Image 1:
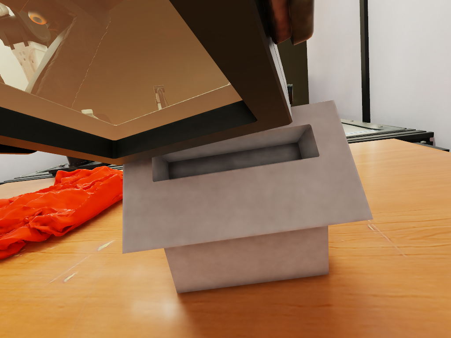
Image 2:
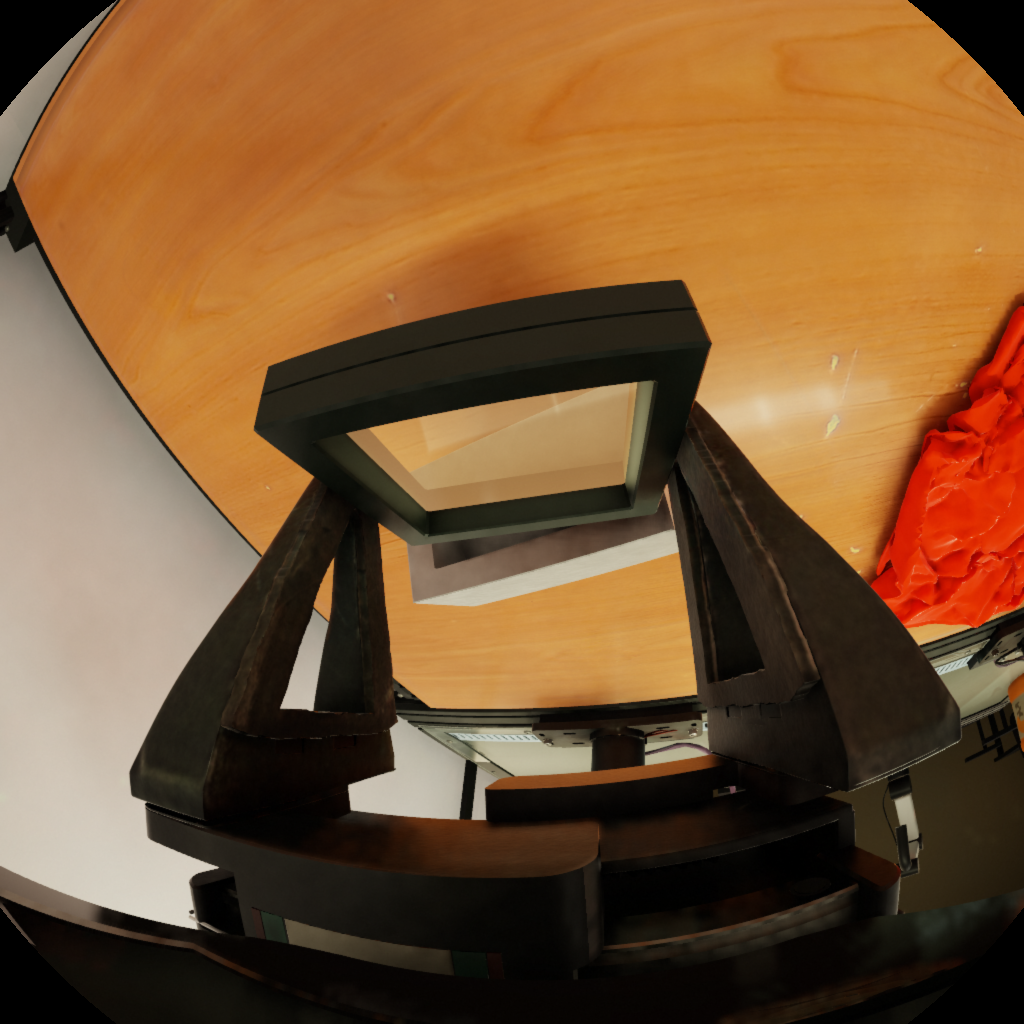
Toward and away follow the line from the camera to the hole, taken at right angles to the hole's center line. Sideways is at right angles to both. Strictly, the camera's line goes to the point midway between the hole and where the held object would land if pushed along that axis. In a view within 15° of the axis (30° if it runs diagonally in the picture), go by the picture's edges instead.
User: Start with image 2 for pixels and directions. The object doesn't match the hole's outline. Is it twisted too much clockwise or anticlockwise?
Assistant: clockwise
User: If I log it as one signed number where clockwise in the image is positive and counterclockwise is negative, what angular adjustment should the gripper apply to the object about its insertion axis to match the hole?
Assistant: -4°
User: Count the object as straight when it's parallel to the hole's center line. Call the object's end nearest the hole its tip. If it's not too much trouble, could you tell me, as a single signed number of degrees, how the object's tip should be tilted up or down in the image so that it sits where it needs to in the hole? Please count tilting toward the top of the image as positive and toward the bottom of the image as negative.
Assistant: +14°
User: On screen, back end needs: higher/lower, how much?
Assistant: Lower, 14°
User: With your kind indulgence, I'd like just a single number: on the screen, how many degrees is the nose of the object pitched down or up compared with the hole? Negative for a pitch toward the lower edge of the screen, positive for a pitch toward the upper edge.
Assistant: -14°
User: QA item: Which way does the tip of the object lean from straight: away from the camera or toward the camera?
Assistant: The tip leans 16° away from the camera.
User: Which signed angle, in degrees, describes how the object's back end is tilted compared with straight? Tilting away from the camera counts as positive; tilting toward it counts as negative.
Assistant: -16°
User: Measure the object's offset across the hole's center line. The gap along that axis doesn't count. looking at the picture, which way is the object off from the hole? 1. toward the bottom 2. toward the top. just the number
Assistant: 2
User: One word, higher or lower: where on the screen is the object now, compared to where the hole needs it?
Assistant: higher
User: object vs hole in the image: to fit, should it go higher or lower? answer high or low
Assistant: low
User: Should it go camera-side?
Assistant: No.
